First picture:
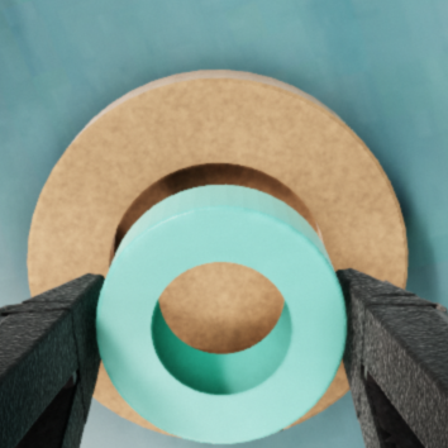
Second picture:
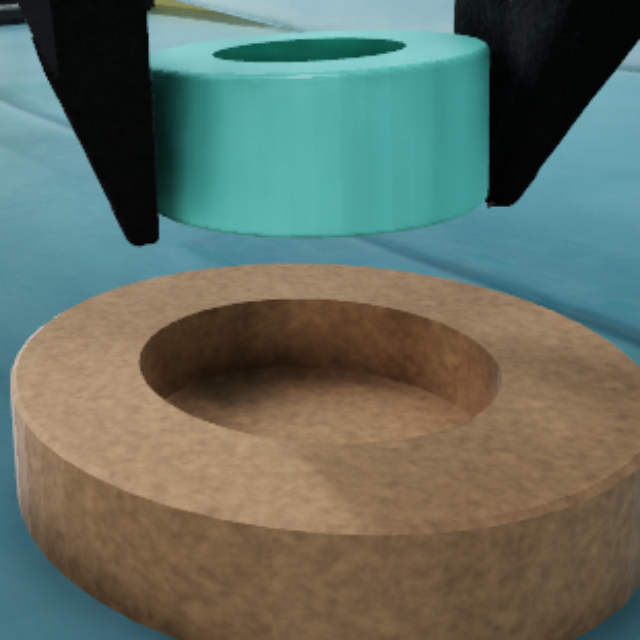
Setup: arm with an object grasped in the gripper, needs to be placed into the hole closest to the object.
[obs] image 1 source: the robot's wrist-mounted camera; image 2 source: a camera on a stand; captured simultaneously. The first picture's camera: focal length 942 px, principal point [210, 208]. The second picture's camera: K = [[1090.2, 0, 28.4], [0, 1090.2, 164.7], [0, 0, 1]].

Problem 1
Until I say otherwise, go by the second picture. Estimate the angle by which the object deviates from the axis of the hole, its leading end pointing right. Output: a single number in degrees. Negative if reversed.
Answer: 1
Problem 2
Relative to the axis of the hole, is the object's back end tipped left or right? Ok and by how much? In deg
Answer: Left, 1 degree
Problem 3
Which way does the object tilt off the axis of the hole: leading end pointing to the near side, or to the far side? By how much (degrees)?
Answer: Near side, 1 degree
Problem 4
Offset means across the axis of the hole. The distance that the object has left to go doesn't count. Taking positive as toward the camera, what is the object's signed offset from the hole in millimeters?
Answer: -2.3 mm
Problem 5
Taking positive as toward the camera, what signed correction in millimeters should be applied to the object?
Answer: +2.3 mm
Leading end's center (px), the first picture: [221, 294]
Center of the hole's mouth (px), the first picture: [217, 269]
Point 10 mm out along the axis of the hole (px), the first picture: [218, 284]
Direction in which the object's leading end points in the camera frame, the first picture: [0.01, -0.22, 0.97]
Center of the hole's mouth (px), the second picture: [313, 360]
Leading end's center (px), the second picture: [310, 193]
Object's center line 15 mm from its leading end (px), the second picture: [308, 80]
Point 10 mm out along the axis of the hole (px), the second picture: [313, 289]
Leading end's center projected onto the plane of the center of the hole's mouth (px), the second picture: [310, 353]
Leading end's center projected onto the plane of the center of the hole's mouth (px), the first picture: [219, 259]
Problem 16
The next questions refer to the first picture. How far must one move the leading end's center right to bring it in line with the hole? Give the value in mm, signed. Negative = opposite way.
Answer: -0.5
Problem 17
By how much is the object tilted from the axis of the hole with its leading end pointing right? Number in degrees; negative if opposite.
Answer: 1
